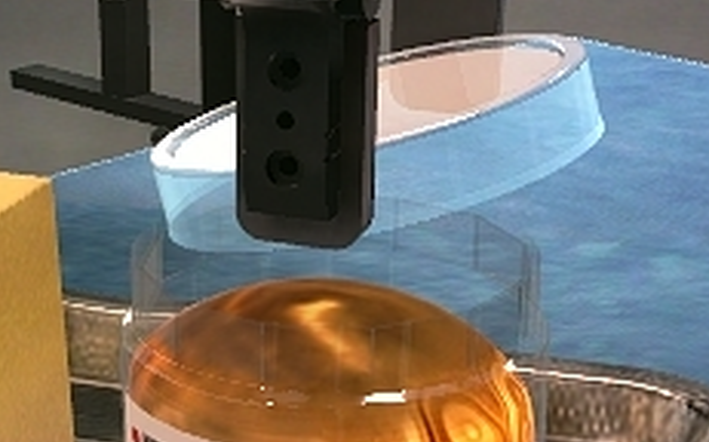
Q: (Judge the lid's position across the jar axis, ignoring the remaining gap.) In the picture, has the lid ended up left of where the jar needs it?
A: No

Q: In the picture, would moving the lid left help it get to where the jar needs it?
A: Yes

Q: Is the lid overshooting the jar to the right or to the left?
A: right

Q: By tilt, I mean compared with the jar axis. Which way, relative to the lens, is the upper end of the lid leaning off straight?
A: Away from the lens

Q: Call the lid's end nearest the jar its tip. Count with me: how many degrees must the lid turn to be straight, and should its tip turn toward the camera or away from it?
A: 4 degrees, away from the camera.

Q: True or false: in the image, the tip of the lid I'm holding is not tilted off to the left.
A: True
